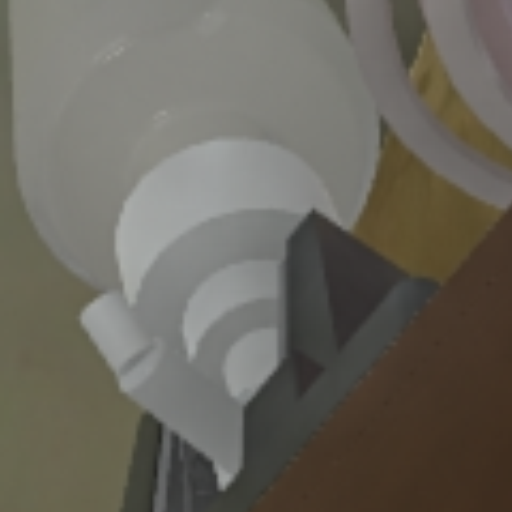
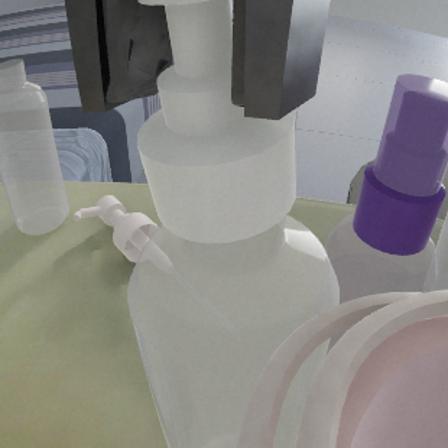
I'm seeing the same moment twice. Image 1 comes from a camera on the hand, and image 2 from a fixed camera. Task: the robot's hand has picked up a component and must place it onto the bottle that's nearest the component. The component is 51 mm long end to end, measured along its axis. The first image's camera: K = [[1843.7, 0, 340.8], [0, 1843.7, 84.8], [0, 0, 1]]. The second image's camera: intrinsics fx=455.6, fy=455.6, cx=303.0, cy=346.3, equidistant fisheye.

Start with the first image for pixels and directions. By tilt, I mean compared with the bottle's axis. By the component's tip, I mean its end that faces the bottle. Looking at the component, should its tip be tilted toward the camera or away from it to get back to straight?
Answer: away

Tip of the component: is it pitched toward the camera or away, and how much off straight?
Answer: Toward, 7°

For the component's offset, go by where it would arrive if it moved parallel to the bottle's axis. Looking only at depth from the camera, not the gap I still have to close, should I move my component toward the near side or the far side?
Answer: Toward the near side.

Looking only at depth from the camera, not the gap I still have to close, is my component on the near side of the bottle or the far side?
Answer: It's on the far side.
